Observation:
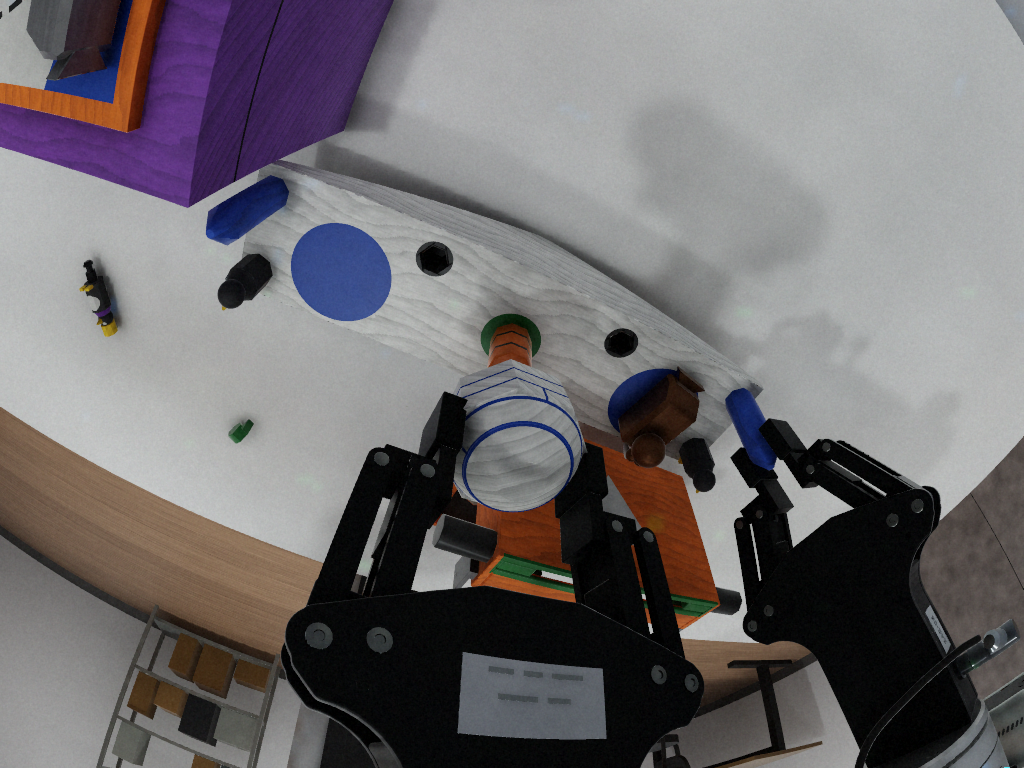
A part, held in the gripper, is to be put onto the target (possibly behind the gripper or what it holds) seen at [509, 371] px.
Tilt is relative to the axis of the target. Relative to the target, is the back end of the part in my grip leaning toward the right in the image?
Yes

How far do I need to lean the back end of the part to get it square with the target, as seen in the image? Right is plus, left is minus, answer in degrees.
-8°

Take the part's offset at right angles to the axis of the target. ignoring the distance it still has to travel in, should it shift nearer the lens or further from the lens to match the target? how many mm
further from the lens, 3 mm

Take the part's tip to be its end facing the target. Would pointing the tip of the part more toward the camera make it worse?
No

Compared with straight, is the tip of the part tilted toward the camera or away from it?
The tip is tilted 12° away from the camera.
